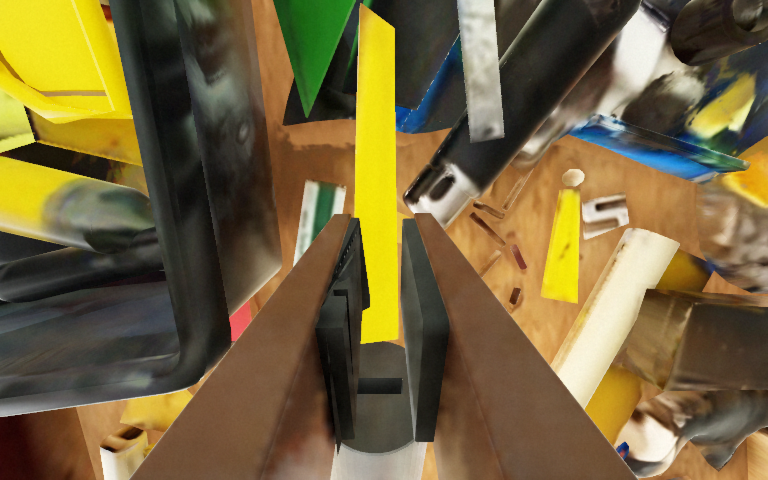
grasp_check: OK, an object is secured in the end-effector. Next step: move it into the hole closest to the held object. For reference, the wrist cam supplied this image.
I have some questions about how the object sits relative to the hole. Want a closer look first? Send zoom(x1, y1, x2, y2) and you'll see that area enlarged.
zoom(230, 170, 500, 440)
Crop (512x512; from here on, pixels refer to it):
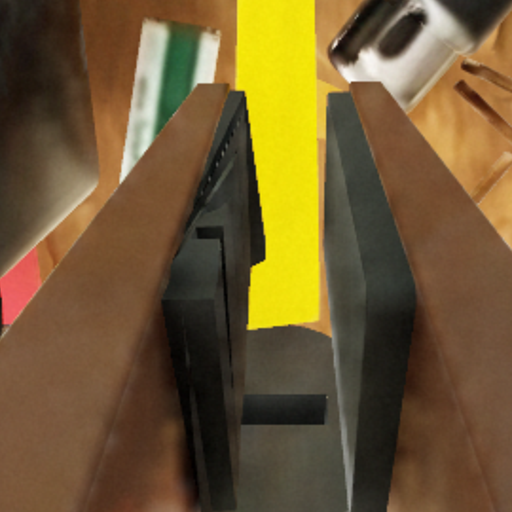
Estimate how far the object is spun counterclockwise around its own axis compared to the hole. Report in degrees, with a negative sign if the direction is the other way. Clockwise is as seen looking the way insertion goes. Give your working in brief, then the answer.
Across its leading end, its midline runs from [232, 326] to [317, 315]
Matched to the hole, that would run from [232, 320] to [318, 320]
So it's rolled about 10° counterclockwise
Answer: 10
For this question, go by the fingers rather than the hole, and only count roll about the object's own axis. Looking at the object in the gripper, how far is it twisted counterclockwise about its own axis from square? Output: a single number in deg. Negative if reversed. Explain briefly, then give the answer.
Across its leading end, its midline runs from [232, 326] to [317, 315]
Square in the fingers, that would run from [232, 320] to [318, 321]
So it's rolled about 10° counterclockwise
Answer: 10
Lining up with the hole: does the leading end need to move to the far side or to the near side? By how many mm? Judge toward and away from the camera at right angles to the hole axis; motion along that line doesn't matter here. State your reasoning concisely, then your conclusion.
Leading end at [275, 320], hole at [277, 408]
Gap along the axis ≈ 17.7 mm
Pushed straight in, it lands at [275, 387]
Its miss has a component of 21.8 px to the far side
Scale that way ≈ 5.03 px/mm
Offset = 21.8 / 5.03 = 4.3 mm
Answer: near side, 4.3 mm
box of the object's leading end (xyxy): [231, 309, 319, 331]
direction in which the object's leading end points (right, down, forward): [-0.02, 0.90, 0.43]
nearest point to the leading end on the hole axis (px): [278, 341]
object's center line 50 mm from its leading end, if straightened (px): [275, 40]
